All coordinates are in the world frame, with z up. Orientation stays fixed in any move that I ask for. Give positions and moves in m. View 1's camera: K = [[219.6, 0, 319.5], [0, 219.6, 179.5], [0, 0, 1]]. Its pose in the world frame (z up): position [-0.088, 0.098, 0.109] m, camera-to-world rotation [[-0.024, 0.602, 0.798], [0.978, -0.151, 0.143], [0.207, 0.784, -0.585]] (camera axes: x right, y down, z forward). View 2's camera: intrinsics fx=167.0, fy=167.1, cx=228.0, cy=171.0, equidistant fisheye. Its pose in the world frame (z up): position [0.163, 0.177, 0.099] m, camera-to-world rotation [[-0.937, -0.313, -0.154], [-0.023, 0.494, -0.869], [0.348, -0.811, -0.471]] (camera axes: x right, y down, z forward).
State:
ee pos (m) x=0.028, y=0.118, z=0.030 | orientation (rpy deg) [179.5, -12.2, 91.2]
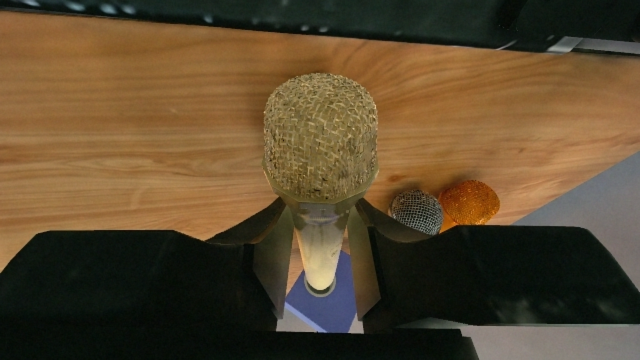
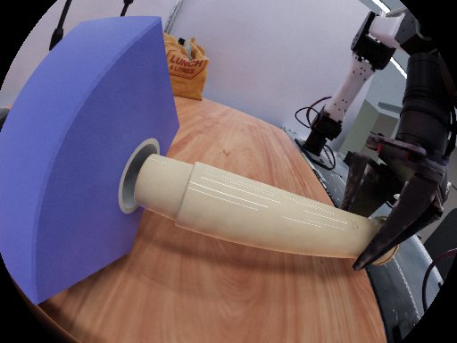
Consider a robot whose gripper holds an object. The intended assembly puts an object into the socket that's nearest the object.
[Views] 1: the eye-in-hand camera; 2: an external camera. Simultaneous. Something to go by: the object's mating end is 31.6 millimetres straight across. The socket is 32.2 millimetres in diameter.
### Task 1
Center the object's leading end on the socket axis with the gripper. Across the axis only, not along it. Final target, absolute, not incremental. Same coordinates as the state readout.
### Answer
x=0.028, y=0.118, z=0.030
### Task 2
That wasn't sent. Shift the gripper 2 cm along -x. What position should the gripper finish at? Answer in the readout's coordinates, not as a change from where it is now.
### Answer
x=0.008, y=0.118, z=0.030
